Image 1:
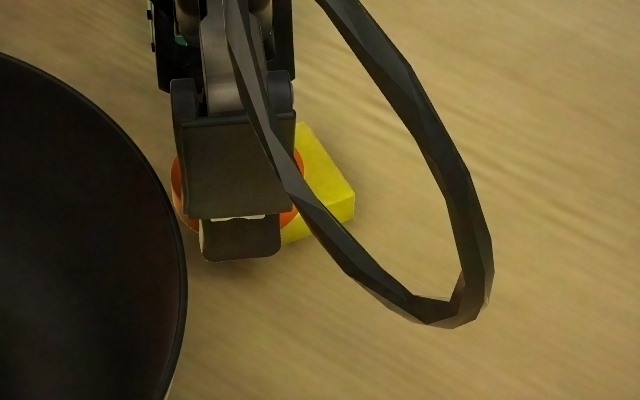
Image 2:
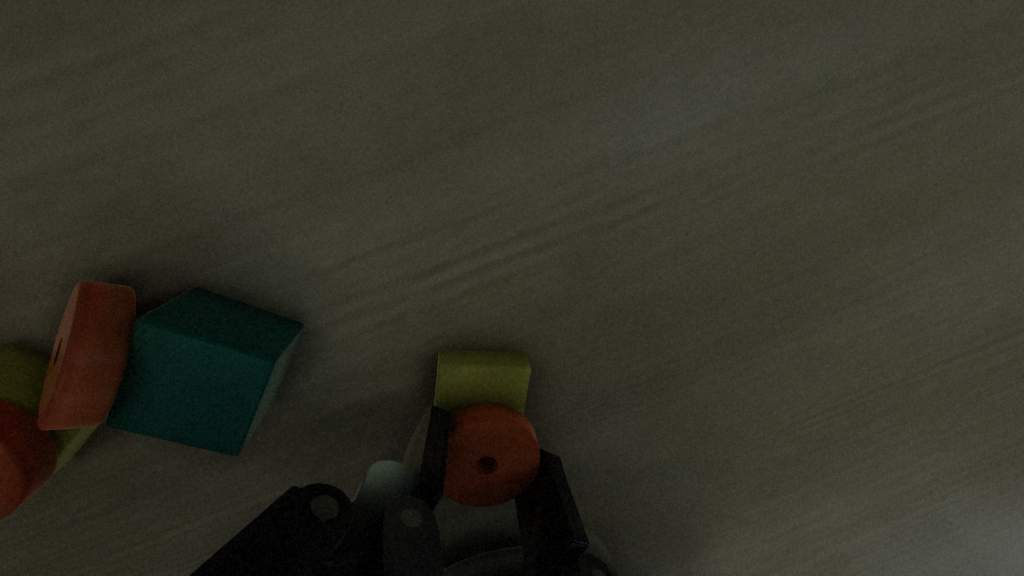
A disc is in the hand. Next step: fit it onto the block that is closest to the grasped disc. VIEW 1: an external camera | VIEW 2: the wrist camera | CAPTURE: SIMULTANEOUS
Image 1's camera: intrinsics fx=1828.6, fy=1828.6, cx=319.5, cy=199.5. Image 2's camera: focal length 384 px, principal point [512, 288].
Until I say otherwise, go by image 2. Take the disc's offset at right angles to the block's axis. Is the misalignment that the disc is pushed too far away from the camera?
Yes
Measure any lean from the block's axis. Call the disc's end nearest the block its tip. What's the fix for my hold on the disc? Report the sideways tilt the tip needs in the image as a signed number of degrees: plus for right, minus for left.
-4°
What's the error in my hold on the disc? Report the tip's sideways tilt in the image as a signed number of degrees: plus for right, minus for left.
4°
